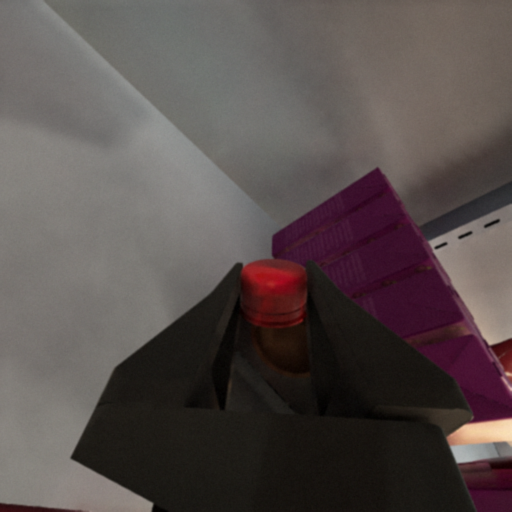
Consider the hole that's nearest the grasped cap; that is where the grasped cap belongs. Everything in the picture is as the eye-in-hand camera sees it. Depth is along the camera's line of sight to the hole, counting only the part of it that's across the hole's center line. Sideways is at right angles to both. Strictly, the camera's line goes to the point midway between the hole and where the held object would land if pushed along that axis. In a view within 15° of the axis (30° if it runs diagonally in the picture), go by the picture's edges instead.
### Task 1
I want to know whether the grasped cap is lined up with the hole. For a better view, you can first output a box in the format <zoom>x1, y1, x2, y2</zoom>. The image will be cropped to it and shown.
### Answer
<zoom>170, 200, 400, 430</zoom>
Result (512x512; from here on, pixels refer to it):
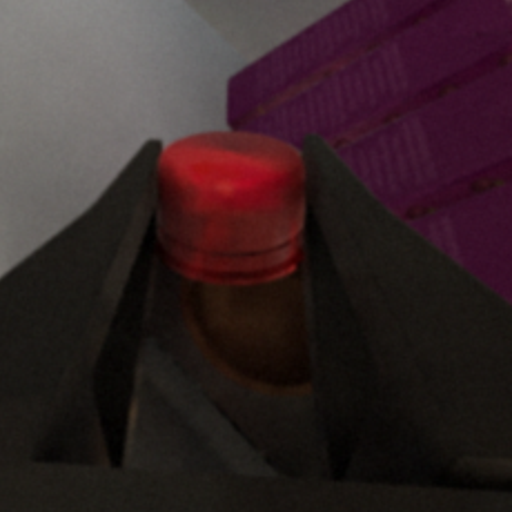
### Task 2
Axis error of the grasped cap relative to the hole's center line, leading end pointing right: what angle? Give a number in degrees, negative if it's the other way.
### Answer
20
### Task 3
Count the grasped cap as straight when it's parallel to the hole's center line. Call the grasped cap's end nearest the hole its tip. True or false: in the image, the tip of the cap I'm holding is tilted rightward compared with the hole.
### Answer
True
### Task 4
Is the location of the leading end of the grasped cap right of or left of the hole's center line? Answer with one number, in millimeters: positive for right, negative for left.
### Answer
-13.7
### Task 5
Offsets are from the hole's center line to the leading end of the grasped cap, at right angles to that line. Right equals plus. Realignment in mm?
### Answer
13.7 mm
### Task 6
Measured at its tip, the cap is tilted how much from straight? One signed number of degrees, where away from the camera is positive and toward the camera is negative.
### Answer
-20°
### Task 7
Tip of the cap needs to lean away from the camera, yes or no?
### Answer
Yes
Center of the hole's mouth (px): (271, 301)
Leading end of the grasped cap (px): (229, 243)
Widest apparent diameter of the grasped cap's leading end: 155 px
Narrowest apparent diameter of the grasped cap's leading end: 78 px
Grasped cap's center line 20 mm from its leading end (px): (231, 155)
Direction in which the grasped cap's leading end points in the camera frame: [0.00, 0.95, 0.32]
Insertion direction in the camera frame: [-0.19, 0.70, 0.69]
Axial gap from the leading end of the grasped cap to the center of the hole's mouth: 17.2 mm
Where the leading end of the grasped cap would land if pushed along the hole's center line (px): (212, 284)
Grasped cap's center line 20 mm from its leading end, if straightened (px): (254, 183)
